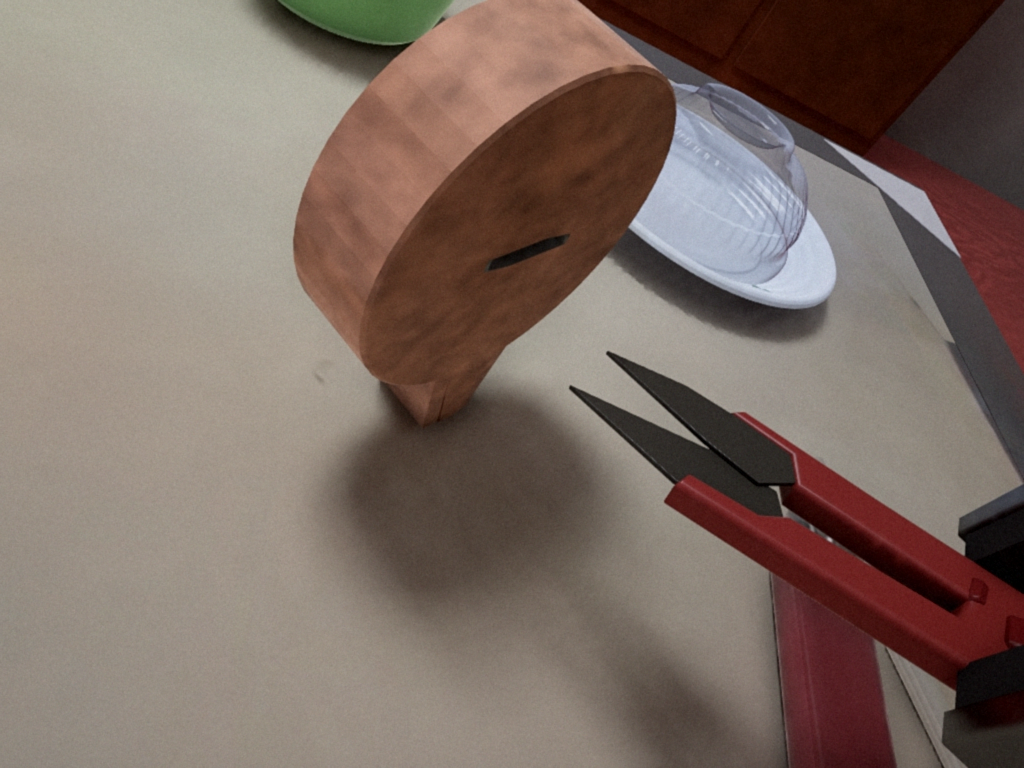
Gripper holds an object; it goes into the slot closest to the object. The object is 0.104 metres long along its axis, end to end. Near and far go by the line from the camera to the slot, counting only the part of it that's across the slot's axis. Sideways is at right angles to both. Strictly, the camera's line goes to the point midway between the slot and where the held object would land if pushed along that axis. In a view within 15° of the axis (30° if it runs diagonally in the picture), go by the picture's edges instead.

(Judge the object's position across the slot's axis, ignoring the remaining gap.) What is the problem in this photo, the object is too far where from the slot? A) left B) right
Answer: A

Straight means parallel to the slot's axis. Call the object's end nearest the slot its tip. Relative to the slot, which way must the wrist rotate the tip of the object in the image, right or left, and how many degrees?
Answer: Right, 13.7 degrees
